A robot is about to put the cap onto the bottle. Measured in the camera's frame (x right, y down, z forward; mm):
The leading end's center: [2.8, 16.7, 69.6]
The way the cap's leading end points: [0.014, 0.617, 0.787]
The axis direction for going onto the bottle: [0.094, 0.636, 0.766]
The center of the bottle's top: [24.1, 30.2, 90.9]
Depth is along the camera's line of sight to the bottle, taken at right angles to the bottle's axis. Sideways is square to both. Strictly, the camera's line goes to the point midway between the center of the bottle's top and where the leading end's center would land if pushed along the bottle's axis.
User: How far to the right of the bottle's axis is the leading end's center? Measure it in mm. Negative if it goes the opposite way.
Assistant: -18.0
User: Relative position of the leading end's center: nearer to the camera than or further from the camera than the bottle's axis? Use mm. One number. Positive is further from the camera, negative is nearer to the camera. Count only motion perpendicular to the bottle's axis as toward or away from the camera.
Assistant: -6.6
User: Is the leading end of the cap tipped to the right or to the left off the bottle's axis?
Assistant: Left
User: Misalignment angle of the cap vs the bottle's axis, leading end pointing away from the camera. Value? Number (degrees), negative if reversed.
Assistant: 1
